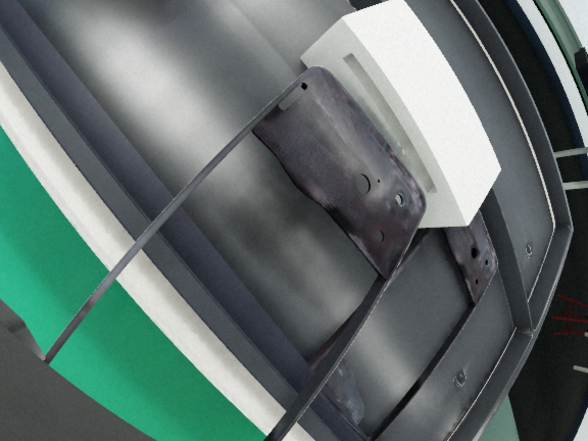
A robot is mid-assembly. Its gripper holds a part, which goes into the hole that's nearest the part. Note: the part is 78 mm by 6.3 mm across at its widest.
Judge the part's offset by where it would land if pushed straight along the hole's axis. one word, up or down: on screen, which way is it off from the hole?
up
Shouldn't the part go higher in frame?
No
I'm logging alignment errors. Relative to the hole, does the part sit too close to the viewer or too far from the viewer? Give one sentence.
It sits too close to the viewer.
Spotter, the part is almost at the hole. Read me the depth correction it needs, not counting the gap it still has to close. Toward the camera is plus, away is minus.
-8.6 mm
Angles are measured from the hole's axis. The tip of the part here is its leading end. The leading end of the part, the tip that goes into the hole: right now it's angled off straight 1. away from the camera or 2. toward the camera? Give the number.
1
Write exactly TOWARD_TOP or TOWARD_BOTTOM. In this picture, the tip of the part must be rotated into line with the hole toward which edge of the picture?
TOWARD_BOTTOM
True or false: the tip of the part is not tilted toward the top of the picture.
False
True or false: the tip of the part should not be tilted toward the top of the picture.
True
